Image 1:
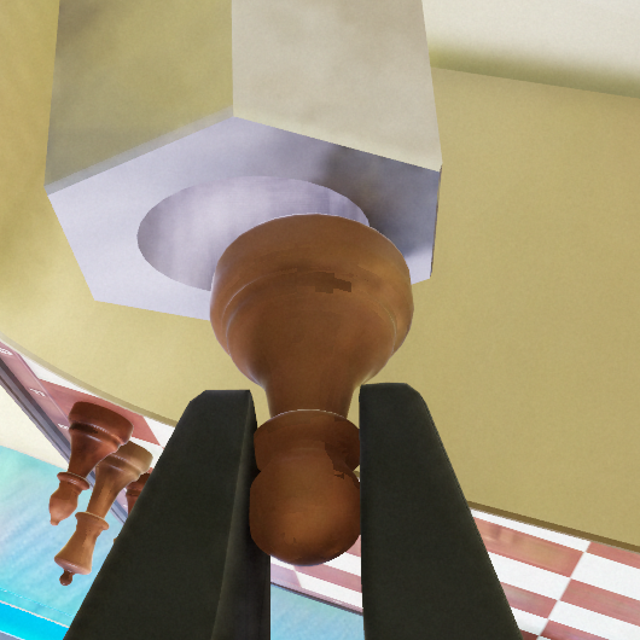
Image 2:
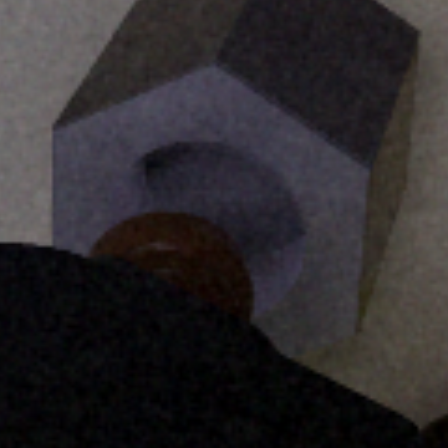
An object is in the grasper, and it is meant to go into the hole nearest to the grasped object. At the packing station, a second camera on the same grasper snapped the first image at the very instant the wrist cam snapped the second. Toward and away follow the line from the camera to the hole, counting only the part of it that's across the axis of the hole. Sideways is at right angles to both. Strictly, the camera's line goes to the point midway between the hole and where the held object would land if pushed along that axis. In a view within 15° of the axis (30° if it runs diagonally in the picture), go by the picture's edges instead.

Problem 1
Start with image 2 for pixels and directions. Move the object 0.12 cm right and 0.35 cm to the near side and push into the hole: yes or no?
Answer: No. Tilt the object's back end 15° left, pivoting on its leading end. Then make that move, and slide it straight in.
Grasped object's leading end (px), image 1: (312, 281)
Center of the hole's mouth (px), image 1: (255, 240)
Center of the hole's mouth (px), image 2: (206, 234)
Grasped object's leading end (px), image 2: (165, 281)
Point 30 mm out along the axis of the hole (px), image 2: (113, 430)
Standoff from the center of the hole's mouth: 0.31 cm
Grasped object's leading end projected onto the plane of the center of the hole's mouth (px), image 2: (174, 263)
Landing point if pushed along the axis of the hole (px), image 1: (310, 241)
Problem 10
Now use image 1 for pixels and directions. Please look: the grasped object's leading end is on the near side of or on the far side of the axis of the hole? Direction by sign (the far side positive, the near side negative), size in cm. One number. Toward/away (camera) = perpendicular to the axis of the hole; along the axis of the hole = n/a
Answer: +0.05
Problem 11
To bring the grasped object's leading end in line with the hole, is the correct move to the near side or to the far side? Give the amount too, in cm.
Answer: Near side, 0.05 cm
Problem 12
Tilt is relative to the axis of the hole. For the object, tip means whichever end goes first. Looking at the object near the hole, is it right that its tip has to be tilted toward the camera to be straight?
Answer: Yes
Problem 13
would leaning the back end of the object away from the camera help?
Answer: yes
